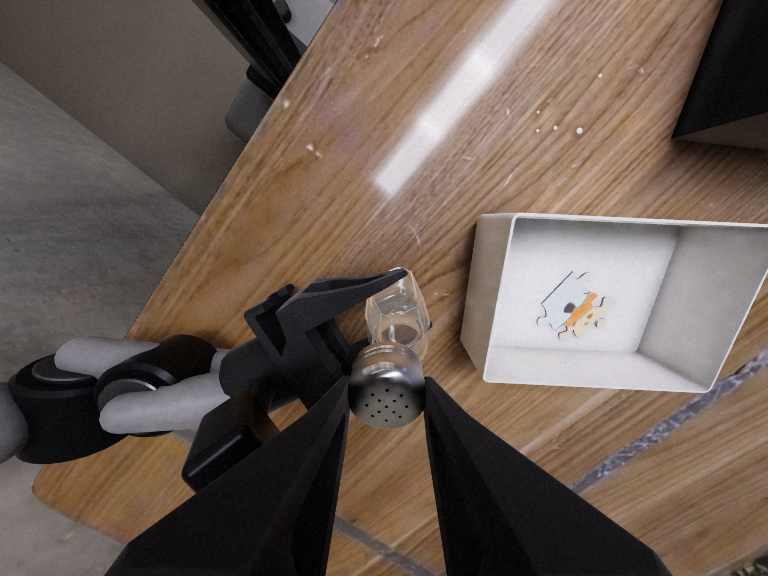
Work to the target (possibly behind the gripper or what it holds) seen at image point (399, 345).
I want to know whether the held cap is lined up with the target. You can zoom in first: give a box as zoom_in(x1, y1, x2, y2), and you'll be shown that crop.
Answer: zoom_in(280, 300, 410, 430)
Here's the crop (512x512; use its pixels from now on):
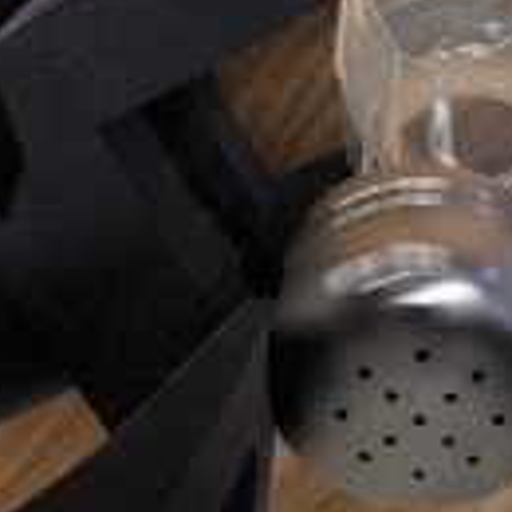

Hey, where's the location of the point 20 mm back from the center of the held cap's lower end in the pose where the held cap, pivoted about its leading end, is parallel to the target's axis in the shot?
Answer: (420, 395)

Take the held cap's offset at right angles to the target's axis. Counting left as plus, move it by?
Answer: -6.8 mm

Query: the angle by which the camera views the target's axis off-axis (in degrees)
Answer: 29°

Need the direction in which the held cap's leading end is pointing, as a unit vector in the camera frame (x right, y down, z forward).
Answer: [0.02, -0.37, 0.93]

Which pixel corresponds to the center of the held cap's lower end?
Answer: (421, 278)

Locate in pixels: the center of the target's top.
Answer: (471, 179)

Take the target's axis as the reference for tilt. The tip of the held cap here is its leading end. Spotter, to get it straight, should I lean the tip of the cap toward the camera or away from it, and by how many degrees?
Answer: Away from the camera, 6°

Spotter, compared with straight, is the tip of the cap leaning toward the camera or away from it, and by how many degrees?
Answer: Toward the camera, 6°

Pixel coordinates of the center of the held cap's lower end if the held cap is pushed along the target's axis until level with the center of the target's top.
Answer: (422, 210)

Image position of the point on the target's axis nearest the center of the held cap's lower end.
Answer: (477, 244)

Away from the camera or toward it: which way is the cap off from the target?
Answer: away

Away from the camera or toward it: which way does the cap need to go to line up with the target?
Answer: toward

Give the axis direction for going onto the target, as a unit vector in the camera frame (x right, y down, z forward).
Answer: [0.02, -0.28, 0.96]

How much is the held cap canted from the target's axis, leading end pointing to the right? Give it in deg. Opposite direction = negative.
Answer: 0
